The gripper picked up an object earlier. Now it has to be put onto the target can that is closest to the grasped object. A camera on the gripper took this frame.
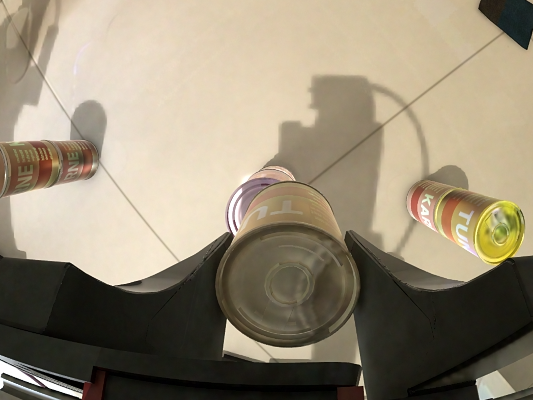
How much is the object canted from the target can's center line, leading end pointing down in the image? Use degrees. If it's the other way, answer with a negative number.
-5
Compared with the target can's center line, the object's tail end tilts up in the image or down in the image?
Down
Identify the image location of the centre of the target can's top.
(264, 217)
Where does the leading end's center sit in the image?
(289, 224)
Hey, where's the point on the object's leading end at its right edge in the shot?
(334, 224)
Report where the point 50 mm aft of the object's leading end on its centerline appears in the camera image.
(288, 261)
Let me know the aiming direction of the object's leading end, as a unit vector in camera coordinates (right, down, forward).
[0.00, -0.29, 0.96]
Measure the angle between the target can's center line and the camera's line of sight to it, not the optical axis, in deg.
13°
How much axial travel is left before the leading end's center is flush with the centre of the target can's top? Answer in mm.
Unclear from nearly end-on: probably 14 to 37 mm. A look from the side would help.
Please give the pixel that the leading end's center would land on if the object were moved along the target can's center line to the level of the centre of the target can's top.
(289, 216)
